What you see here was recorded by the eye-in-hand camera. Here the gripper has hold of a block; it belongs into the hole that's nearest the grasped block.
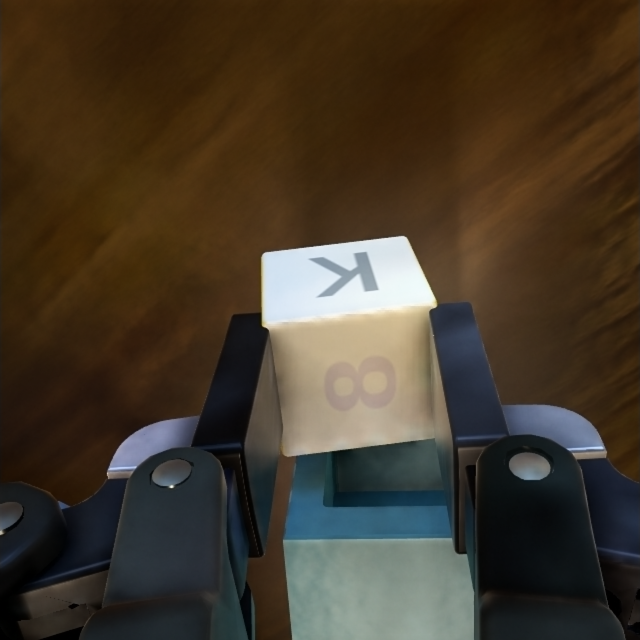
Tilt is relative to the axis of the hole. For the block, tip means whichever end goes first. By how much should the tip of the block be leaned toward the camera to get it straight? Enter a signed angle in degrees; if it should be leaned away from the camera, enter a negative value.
8°

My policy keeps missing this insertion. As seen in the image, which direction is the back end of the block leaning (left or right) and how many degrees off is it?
Left, 2 degrees

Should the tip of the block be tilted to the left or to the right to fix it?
The tip should be tilted to the left.

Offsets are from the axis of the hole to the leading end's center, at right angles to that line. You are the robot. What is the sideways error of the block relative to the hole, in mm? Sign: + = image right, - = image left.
-9.1 mm

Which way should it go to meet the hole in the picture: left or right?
Right

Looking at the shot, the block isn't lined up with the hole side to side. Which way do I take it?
Right

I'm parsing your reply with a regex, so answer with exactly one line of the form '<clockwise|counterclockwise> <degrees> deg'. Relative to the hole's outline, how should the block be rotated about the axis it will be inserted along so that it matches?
clockwise 7 deg

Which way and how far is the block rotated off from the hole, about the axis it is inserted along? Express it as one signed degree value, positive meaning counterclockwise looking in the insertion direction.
+7°

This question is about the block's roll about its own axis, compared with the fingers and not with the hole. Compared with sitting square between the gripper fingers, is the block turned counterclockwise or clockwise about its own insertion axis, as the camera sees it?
Counterclockwise

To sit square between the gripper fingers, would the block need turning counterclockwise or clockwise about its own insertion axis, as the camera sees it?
Clockwise

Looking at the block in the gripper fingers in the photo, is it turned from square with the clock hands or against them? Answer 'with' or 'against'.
against
